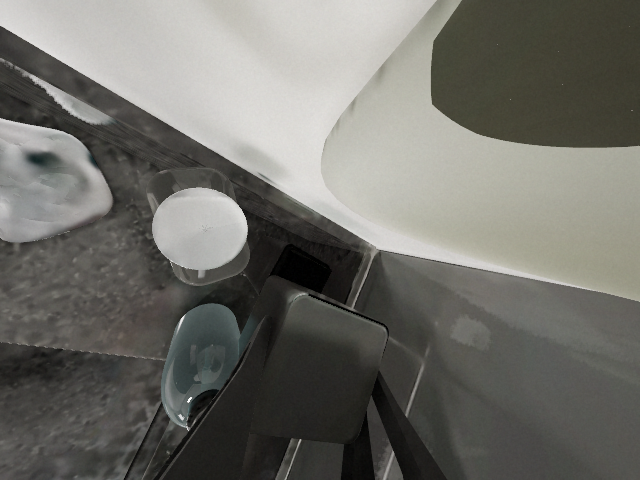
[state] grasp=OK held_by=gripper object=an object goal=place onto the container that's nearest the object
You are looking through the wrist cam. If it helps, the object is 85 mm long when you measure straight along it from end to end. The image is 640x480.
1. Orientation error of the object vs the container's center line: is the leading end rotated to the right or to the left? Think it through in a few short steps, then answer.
Leading end at [287, 320]
50 mm back along its center line: [306, 343]
If it were straight, that would be at [312, 352]
The difference has a component of 6.6 px to the left
At about 1.37 px/mm, that's 6.6 / 1.37 = 4.8 mm
Its tail end leans asin(4.8 / 50) = 6° that way, so its leading end points to the right
Answer: Right
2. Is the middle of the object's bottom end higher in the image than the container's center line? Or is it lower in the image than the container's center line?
Lower
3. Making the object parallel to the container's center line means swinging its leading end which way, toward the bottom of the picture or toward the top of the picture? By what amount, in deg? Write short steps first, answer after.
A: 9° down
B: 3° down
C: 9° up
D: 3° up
Leading end at [287, 320]
50 mm back along its center line: [306, 343]
If it were straight, that would be at [312, 352]
The difference has a component of 10.9 px toward the top of the picture
At about 1.33 px/mm, that's 10.9 / 1.33 = 8.2 mm
Its tail end leans asin(8.2 / 50) = 9° that way, so its leading end points toward the bottom of the picture
Answer: C
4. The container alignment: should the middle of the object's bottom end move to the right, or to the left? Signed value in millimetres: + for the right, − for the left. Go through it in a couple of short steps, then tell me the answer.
Leading end at [287, 320], container at [301, 283]
Gap along the axis ≈ 30.5 mm
Pushed straight on, it lands at [277, 307]
Its miss has a component of 24.1 px to the left
Scale that way ≈ 0.89 px/mm
Offset = 24.1 / 0.89 = 27.1 mm
Answer: 27.1
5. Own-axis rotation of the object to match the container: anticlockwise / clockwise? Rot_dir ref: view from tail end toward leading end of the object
Clockwise
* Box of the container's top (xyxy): [263, 246, 332, 316]
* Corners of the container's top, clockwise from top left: [292, 246], [332, 269], [308, 316], [263, 298]
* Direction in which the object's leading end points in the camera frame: [-0.40, 0.06, 0.92]
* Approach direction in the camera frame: [-0.49, -0.10, 0.87]
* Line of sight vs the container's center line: 30°
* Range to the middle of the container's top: 22.6 cm
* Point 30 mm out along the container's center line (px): [313, 291]
